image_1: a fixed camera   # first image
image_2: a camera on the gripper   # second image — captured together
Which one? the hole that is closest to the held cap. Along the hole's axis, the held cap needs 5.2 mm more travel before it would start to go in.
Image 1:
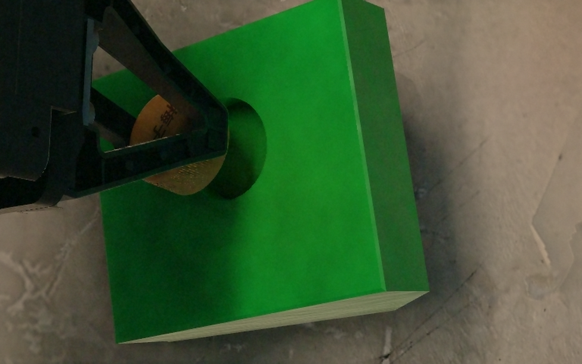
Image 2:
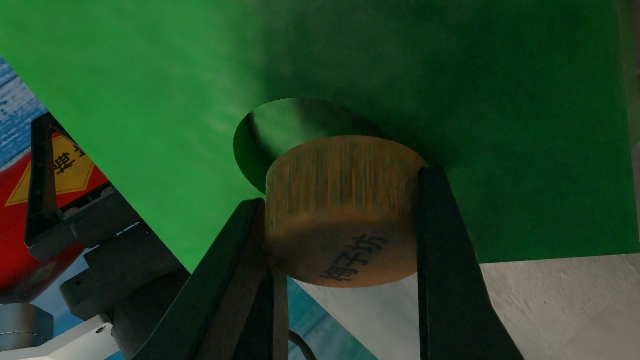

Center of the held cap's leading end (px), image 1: (195, 148)
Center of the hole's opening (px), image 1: (224, 148)
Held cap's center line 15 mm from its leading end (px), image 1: (159, 134)
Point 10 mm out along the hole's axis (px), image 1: (204, 145)
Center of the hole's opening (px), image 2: (314, 162)
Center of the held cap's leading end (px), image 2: (348, 182)
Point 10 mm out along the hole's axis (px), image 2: (303, 201)
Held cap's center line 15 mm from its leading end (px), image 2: (350, 256)
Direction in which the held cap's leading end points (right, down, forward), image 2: [0.00, -0.85, 0.52]
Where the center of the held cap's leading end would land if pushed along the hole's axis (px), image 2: (353, 161)
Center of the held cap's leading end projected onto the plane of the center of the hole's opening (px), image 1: (205, 150)

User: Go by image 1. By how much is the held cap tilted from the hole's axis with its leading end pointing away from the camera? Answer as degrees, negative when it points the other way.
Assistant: -10

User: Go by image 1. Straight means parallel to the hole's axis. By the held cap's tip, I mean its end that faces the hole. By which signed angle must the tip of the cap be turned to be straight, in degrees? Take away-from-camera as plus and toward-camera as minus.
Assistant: +10°

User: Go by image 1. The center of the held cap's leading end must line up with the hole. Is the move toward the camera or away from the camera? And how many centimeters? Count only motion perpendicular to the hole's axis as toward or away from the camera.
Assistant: Toward, 0.74 cm

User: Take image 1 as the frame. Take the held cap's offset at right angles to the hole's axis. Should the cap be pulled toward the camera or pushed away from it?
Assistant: pulled

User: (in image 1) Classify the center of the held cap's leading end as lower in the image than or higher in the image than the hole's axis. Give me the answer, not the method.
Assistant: Lower

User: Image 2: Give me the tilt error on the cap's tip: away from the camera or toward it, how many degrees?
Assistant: Toward the camera, 8°
